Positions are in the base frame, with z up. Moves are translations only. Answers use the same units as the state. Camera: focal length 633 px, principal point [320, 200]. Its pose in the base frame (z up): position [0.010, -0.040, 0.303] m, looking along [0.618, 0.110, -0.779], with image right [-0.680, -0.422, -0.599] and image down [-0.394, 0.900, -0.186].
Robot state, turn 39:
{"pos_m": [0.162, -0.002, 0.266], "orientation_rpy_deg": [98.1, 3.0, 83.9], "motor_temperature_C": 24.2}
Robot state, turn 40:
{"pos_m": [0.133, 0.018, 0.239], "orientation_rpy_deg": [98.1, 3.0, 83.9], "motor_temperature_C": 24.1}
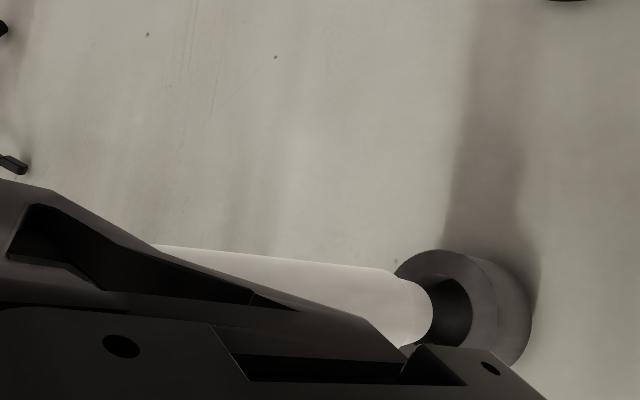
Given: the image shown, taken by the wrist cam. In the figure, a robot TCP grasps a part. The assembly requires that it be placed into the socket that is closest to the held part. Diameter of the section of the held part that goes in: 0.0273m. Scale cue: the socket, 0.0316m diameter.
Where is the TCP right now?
[0.133, 0.018, 0.239]
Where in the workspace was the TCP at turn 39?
[0.162, -0.002, 0.266]
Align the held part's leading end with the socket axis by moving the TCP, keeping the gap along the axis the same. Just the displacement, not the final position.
[-0.005, -0.003, 0.000]
